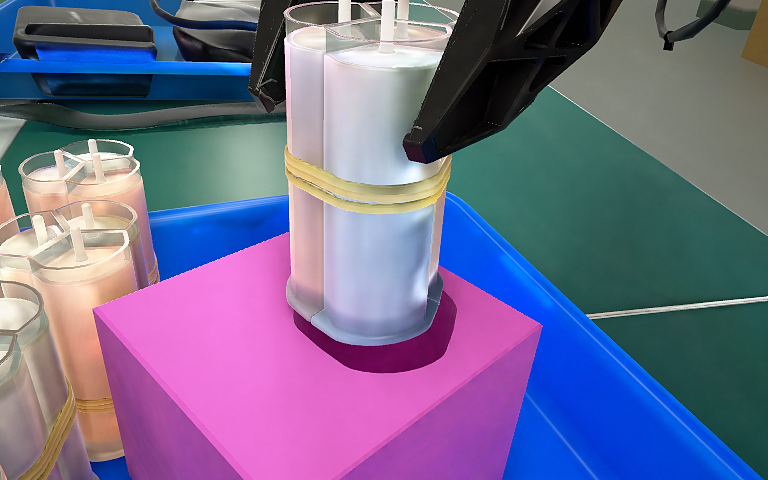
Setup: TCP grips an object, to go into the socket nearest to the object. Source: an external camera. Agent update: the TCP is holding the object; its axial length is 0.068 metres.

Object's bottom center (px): [367, 292]
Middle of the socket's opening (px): [377, 313]
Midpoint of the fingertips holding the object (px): [328, 127]
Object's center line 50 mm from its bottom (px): [375, 89]
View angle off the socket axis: 52°
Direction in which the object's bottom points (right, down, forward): [-0.05, 0.85, 0.53]
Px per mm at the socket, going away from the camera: 2.7
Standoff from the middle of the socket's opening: 1 mm
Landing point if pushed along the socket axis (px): [366, 297]
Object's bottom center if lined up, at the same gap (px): [378, 308]
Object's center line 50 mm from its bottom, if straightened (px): [381, 89]
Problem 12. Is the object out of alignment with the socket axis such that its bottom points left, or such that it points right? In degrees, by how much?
Right, 1°
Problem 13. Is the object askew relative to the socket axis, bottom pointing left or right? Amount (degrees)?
Right, 1°
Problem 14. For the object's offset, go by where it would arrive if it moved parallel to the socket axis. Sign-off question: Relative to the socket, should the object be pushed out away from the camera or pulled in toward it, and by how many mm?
In toward the camera, 6 mm
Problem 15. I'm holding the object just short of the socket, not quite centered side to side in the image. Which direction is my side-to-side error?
Leftward.
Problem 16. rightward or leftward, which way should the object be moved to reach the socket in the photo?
rightward
